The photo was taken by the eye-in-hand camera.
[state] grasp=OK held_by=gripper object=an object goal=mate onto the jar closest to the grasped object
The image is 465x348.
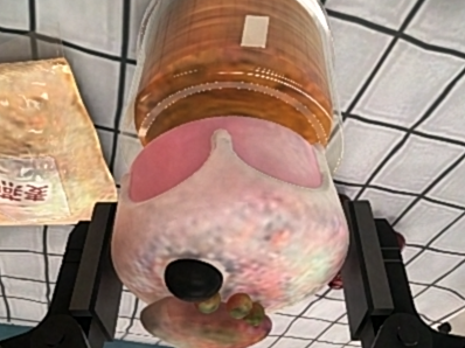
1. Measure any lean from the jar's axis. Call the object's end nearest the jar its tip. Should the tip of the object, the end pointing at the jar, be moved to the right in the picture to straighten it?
Yes
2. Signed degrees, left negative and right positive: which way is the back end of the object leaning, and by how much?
+6°
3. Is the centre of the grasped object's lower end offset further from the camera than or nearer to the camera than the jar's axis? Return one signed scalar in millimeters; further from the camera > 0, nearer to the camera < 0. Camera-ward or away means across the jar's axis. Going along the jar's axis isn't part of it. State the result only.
-4
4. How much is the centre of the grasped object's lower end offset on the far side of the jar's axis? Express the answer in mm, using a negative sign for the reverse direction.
-4
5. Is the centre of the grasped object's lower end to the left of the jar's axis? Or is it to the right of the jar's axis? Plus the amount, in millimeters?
left, 1 mm
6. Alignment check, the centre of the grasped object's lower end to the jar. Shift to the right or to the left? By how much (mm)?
right, 1 mm
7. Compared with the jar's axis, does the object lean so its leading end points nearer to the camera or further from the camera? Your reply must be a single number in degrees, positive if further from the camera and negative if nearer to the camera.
-1
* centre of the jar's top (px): (231, 159)
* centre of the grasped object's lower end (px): (229, 181)
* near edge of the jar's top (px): (235, 66)
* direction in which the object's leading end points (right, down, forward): [-0.07, -0.80, 0.59]
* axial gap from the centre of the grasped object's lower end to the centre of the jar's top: 14 mm
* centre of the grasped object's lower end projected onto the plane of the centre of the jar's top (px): (230, 152)
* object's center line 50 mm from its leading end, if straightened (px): (223, 321)
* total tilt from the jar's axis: 6°
